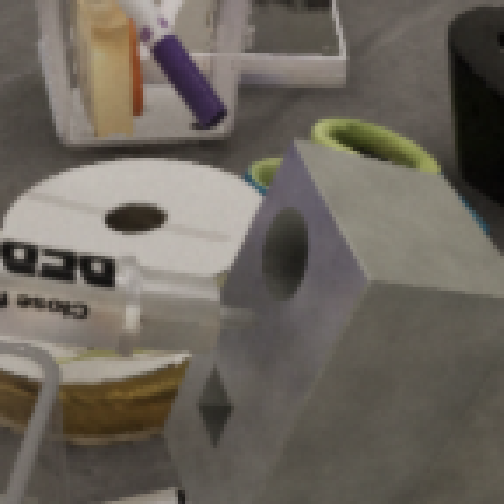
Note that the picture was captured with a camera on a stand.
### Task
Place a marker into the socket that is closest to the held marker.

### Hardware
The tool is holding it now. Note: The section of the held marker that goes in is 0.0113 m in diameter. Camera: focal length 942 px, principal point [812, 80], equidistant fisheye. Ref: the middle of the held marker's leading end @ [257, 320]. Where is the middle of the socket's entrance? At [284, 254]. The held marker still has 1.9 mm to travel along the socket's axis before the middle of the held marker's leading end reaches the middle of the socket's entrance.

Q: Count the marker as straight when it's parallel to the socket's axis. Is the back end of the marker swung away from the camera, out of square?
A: Yes
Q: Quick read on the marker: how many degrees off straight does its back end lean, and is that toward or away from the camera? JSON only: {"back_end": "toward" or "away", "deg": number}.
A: {"back_end": "away", "deg": 4}
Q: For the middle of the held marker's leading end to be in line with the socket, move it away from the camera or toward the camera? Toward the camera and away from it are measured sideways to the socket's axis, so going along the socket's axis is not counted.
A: toward
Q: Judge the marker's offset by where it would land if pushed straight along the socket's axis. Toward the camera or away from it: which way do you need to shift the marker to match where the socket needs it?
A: Toward
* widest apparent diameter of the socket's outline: 95 px
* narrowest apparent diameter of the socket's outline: 45 px
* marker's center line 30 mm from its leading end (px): [68, 297]
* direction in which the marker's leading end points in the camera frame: [0.54, 0.23, 0.81]
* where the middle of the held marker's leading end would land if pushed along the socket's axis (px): [268, 321]
